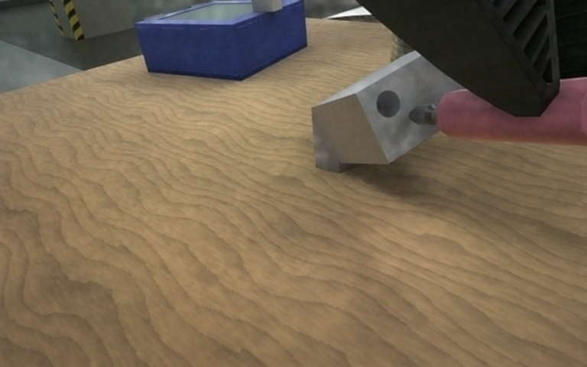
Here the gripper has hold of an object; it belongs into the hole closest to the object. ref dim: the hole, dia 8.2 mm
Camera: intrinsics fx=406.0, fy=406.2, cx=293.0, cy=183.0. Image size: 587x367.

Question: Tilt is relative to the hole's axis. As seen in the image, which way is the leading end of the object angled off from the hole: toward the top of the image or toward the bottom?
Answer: top

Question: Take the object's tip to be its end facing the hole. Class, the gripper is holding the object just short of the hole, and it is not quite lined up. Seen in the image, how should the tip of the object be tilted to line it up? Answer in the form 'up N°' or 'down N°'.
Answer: down 5.1°

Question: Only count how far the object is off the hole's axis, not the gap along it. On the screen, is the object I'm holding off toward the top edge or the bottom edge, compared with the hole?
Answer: bottom

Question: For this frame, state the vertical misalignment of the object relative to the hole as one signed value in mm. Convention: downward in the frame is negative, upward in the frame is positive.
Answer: -4.8 mm

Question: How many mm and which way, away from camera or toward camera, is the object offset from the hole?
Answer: 7.0 mm away from the camera.

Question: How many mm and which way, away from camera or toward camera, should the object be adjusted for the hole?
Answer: 7.0 mm toward the camera.

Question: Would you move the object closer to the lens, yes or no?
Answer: Yes
